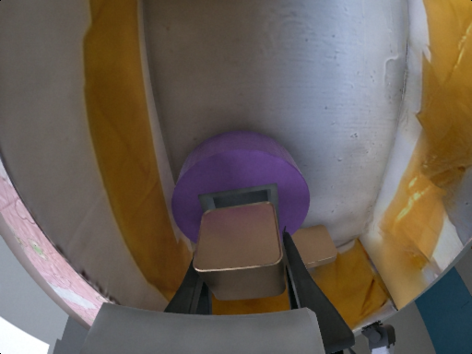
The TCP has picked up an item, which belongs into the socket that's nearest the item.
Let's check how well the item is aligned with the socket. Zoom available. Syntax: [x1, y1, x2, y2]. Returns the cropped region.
[180, 150, 350, 320]
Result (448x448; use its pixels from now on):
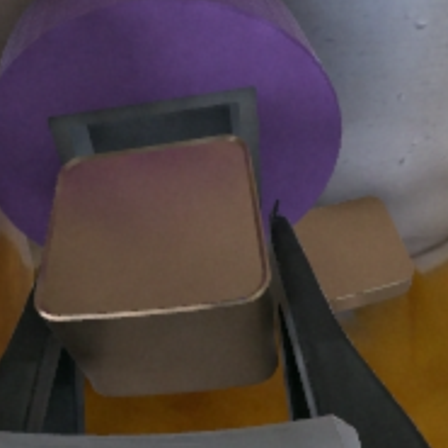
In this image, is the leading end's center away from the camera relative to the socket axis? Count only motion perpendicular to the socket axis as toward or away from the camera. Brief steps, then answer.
Leading end at (166, 198), socket at (163, 170)
Gap along the axis ≈ 15.3 mm
Pushed straight in, it lands at (163, 159)
Its miss has a component of 10.2 px toward the camera
Scale that way ≈ 2.54 px/mm
Offset = 10.2 / 2.54 = 4.0 mm
Final answer: No
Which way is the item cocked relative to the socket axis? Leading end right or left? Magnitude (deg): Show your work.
Leading end at (166, 198)
30 mm back along its center line: (167, 295)
If it were straight, that would be at (175, 293)
The difference has a component of 8.5 px left
At about 4.44 px/mm, that's 8.5 / 4.44 = 1.9 mm
Its rear end leans asin(1.9 / 30) = 4° that way, so its leading end points right
Final answer: Right, 4°
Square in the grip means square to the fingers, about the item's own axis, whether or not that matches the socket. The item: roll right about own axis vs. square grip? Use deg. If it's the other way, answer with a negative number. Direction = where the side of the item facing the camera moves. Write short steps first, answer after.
Across its leading end, its midline runs from (90, 208) to (245, 187)
Square in the fingers, that would run from (89, 204) to (246, 191)
So it's rolled about 4° left
Final answer: -4
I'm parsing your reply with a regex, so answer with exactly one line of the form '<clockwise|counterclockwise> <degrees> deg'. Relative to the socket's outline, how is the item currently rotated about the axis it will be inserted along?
counterclockwise 3 deg
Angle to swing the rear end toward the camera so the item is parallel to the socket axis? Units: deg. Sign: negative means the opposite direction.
1
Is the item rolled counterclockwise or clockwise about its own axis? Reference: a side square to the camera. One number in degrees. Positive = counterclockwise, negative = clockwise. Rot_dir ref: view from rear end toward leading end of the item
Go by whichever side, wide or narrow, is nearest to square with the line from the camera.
11
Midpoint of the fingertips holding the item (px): (168, 240)
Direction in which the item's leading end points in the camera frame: [0.02, -0.56, 0.83]
